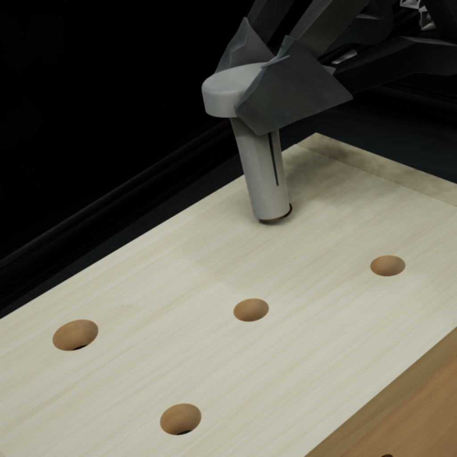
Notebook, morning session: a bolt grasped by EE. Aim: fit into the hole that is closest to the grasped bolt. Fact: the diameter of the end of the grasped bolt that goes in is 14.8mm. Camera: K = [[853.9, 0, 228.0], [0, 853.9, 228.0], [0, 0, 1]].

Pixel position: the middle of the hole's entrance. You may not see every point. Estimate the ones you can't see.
(272, 210)
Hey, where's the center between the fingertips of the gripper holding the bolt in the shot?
(224, 104)
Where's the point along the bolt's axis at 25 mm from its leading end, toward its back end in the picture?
(260, 152)
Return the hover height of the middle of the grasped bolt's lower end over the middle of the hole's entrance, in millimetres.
3.1 mm
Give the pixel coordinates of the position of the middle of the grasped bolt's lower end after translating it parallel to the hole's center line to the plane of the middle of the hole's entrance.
(272, 218)
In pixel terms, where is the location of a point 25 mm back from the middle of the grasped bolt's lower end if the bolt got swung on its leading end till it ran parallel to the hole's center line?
(263, 156)
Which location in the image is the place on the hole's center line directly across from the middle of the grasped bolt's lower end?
(271, 203)
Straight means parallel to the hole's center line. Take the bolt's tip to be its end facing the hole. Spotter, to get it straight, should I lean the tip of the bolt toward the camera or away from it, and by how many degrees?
Away from the camera, 10°
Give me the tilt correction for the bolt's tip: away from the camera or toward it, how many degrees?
Away from the camera, 10°
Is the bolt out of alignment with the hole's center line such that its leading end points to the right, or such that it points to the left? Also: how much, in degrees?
Right, 2 degrees
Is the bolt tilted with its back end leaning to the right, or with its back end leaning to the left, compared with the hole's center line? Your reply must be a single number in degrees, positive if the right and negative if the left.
-2
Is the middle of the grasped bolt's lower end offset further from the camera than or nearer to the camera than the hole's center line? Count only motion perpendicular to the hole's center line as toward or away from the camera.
Nearer
